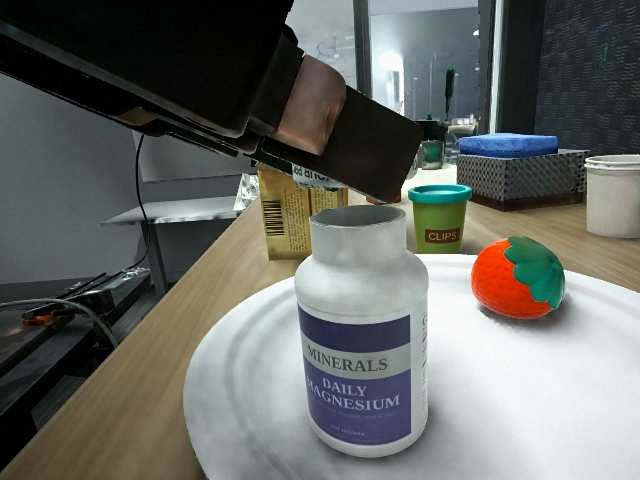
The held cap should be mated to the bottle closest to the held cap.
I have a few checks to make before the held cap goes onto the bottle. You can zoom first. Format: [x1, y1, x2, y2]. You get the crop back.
[280, 130, 460, 310]
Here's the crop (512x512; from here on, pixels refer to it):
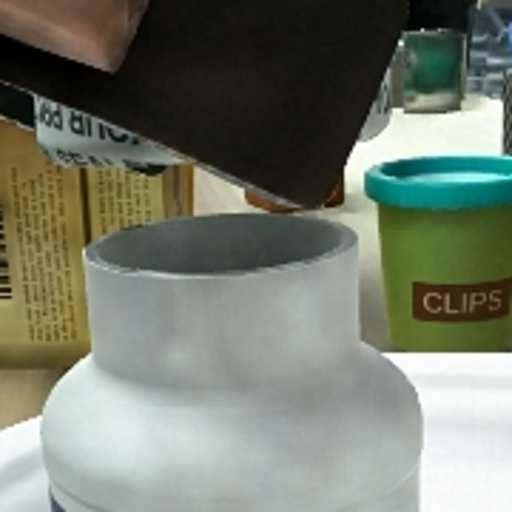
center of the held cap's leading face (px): (213, 150)
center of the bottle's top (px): (218, 240)
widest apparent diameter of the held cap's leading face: 345 px
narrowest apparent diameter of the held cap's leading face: 20 px
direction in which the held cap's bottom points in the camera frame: [0.09, 0.98, 0.20]
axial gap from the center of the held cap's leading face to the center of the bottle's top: 10.6 mm
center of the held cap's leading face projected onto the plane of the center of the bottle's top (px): (217, 240)

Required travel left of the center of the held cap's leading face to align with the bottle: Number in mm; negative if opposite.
0.0

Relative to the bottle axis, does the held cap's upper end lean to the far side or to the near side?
far side
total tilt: 5.1°
